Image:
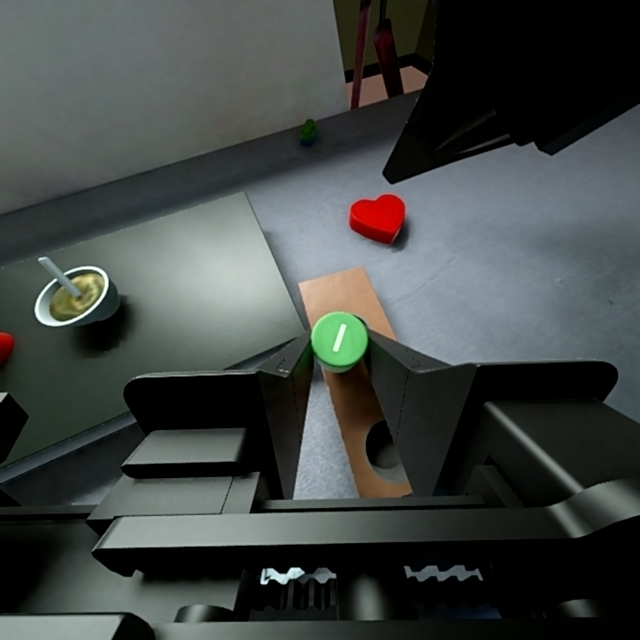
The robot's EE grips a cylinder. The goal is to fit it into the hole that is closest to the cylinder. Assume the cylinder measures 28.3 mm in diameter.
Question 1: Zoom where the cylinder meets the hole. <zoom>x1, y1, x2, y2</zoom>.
<zoom>250, 280, 380, 410</zoom>
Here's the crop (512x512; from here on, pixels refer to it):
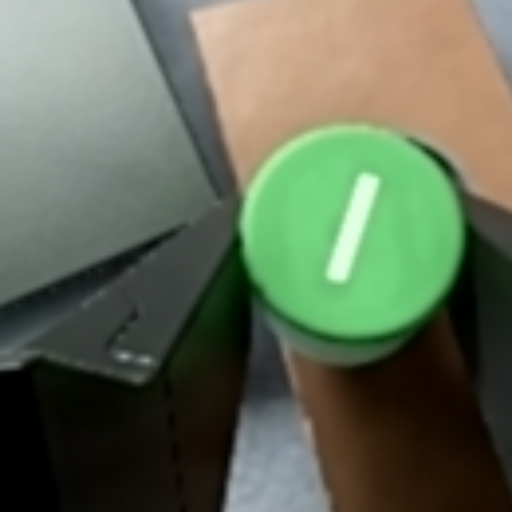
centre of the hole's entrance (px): (391, 210)
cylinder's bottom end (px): (341, 274)
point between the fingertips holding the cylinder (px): (332, 227)
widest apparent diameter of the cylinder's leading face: 178 px
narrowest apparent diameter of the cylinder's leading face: 173 px
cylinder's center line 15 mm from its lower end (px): (347, 252)
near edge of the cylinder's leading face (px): (314, 360)
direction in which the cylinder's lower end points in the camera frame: [0.03, 0.36, 0.93]
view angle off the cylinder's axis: 12°
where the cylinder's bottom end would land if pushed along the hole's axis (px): (339, 286)
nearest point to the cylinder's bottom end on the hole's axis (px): (397, 194)
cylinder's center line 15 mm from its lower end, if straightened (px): (347, 250)
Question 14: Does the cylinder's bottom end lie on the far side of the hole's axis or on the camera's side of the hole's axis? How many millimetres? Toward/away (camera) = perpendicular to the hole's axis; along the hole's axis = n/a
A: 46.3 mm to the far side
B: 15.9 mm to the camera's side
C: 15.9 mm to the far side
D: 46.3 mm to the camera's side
B
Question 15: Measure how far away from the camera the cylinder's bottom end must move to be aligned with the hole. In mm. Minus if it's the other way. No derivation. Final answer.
+15.9
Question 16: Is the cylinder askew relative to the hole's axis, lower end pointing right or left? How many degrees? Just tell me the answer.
0°
